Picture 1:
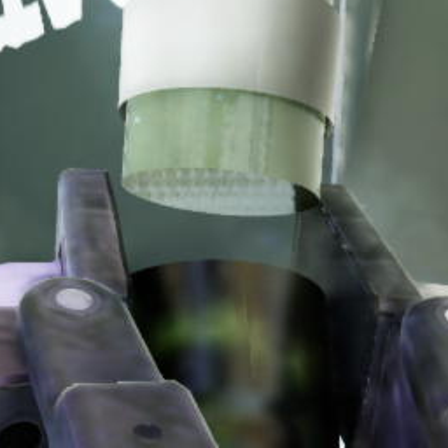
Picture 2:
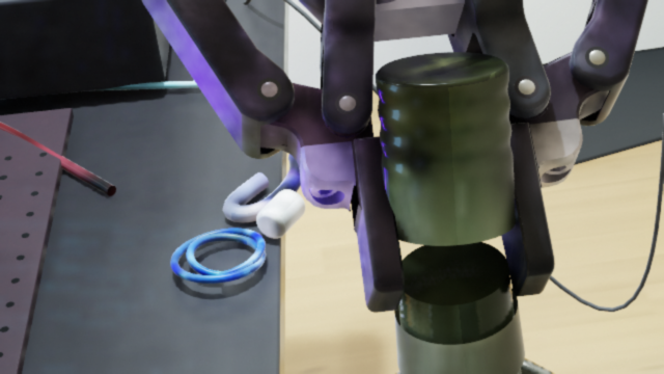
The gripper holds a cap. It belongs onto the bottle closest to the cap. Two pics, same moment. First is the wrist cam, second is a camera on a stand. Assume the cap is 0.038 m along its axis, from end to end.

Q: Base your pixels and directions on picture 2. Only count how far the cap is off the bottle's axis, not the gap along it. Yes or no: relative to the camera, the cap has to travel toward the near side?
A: No

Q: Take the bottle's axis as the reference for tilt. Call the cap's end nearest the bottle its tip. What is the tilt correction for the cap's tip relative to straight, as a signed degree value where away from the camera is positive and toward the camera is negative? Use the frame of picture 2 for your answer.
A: +15°

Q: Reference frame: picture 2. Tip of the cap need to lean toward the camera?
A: No
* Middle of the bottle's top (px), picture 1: (218, 193)
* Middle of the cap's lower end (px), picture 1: (211, 305)
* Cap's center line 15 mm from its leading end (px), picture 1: (217, 416)
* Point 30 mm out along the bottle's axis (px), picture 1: (203, 418)
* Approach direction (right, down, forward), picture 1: [0.13, -0.93, 0.35]
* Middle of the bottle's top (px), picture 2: (452, 271)
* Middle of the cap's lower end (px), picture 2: (450, 223)
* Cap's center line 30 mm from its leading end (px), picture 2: (443, 100)
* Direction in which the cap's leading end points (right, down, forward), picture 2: [0.08, 0.95, 0.30]
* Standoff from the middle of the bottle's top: 0.015 m
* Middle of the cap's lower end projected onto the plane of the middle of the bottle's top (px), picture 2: (455, 276)
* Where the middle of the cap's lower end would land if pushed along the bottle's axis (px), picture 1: (218, 196)
